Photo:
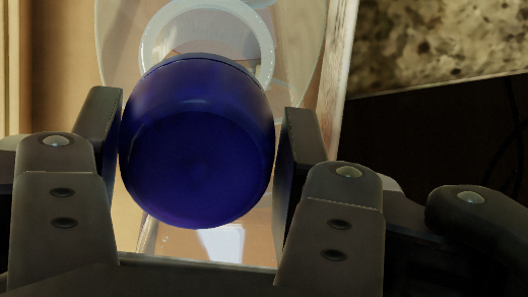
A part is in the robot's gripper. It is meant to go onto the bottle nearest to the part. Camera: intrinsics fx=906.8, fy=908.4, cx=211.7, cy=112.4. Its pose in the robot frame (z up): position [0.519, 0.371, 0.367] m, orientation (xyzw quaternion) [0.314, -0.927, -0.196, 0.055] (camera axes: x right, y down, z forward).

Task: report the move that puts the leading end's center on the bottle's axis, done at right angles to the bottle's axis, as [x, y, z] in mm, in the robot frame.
[-0.4, -0.9, 0.0]

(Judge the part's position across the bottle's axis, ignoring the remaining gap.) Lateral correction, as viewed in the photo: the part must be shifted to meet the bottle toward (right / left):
Right

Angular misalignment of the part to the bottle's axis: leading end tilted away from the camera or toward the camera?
Toward

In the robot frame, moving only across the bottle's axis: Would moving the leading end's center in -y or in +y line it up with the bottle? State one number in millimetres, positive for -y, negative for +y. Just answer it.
1

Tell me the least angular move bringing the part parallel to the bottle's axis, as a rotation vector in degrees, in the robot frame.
[3, 3, 0]

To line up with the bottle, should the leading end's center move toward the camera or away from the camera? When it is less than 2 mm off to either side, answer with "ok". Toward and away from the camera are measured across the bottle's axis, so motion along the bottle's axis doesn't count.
ok

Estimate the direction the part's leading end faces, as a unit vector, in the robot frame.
[0.05, -0.05, -1.00]

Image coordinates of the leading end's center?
(198, 115)

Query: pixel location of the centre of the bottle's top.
(204, 87)

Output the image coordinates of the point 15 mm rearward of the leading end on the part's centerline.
(196, 151)

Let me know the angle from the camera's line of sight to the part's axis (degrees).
27.8

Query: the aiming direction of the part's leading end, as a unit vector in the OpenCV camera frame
[0.02, -0.46, 0.89]

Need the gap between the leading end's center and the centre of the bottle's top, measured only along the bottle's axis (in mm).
15

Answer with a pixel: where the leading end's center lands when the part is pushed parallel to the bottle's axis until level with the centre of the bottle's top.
(201, 89)
